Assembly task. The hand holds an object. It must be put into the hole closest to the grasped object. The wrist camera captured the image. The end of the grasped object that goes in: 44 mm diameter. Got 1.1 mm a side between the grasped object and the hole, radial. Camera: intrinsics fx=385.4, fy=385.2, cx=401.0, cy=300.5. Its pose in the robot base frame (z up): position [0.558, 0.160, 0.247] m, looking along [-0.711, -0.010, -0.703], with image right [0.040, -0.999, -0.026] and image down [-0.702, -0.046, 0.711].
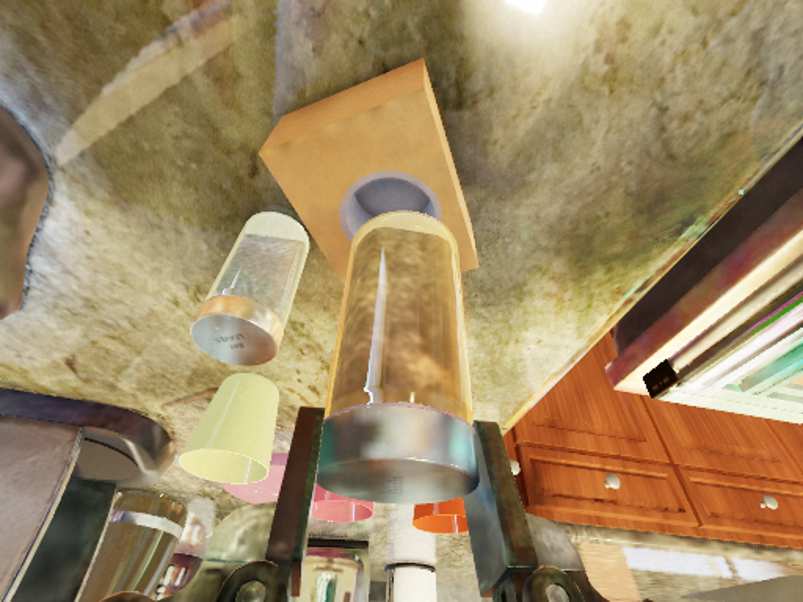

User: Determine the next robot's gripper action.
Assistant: Swing the object's tail end 5 deg toward the camera, pivoting on its leading end. Shift the object 7.3 mm left and 12.8 mm away from the camera. Then guide it straight in.

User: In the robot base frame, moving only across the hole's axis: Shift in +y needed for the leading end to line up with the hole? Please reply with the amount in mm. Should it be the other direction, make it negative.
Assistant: 7.5

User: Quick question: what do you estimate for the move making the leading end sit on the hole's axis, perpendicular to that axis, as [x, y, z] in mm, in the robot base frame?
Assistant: [-12.7, 7.5, 0.0]

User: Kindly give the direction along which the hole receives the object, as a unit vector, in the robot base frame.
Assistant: [0.00, 0.00, -1.00]

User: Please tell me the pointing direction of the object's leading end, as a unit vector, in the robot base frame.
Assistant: [0.09, 0.00, -1.00]

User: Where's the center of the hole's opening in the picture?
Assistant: (390, 219)

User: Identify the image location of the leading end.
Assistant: (404, 250)

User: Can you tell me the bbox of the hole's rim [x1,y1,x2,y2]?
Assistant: [346, 177, 435, 254]

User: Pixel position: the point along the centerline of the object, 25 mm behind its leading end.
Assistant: (402, 295)

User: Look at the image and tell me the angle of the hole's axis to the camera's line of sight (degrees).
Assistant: 33

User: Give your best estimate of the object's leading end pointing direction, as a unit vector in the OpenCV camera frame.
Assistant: [0.03, -0.77, 0.64]

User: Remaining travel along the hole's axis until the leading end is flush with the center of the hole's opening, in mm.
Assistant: 42.0 mm

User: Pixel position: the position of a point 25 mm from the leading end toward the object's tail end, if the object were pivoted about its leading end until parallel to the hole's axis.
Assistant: (403, 291)

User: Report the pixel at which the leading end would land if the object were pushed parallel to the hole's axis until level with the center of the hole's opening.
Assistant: (406, 198)
